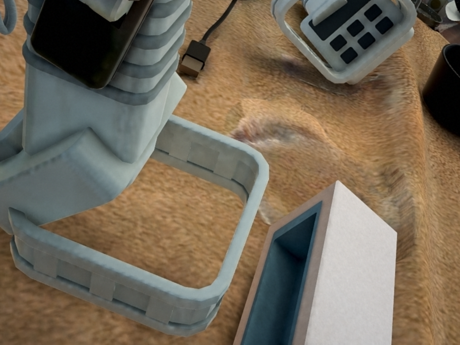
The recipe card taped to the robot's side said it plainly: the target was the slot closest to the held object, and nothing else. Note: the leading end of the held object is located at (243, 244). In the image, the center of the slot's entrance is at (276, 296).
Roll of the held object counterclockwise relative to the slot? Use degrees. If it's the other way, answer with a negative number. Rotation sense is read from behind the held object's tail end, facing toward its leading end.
-6

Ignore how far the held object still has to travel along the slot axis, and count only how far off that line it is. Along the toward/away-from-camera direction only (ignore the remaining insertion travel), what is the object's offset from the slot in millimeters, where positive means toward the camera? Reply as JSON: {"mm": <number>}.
{"mm": -6.1}

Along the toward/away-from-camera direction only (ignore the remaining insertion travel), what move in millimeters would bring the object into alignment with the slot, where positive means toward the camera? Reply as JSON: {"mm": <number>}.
{"mm": 6.1}

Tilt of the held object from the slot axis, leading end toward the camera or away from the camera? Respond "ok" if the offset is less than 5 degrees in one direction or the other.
toward

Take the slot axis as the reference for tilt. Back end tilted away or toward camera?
away
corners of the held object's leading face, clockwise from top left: (273, 167), (226, 294), (209, 331), (256, 207)
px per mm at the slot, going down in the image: 2.8
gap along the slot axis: 20.3 mm
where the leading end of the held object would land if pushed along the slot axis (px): (283, 276)
